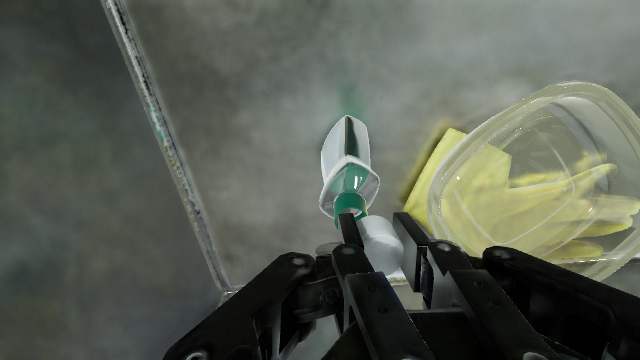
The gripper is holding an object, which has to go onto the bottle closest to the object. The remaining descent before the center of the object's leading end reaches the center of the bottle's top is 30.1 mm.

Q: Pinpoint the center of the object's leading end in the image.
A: (371, 236)
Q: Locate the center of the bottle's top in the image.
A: (351, 221)
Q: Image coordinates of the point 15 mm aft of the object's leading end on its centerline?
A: (378, 252)
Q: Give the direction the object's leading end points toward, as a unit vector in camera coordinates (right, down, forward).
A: [-0.07, -0.35, 0.94]
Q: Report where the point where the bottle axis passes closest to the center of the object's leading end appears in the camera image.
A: (354, 256)
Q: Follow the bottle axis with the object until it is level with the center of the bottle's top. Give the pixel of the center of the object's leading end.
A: (365, 202)
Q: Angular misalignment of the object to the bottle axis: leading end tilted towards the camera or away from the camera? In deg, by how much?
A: Away, 8°
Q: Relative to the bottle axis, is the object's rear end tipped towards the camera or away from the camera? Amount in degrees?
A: Towards, 8°
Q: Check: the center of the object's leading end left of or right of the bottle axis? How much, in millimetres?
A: Right, 9 mm
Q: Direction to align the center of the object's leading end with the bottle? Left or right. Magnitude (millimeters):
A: Left, 9 mm
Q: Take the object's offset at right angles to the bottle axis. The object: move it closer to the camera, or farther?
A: Farther
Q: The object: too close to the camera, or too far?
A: Too close
